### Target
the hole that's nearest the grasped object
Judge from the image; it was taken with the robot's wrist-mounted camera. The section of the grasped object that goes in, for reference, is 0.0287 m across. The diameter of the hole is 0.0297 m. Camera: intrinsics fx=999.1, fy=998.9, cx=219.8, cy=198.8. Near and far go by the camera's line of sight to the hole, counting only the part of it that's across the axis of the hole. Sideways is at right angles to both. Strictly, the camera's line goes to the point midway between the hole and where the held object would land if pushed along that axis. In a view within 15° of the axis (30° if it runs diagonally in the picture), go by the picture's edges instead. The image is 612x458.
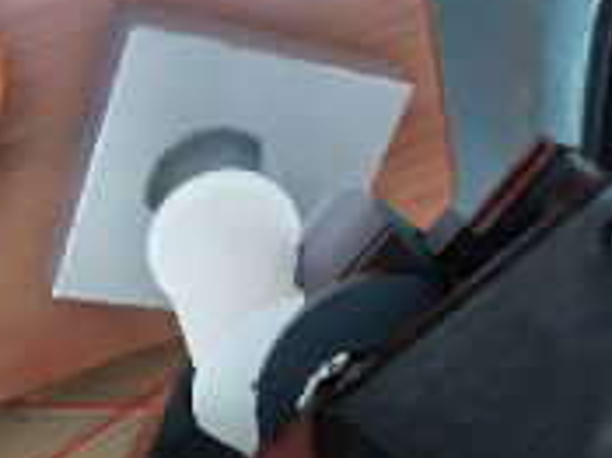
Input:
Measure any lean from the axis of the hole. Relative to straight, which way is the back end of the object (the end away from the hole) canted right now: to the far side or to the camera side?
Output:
Camera side
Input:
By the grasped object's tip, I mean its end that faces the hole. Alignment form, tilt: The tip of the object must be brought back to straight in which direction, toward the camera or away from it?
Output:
The tip must be brought back 7° toward the camera.
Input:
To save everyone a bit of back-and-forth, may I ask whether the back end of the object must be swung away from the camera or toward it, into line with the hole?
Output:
Away
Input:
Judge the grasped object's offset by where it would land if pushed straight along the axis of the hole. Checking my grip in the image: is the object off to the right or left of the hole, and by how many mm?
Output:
Left, 2.8 mm
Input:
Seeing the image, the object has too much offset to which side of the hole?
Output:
The left
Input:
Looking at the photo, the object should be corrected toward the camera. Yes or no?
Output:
No
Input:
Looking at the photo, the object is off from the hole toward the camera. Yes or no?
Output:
Yes
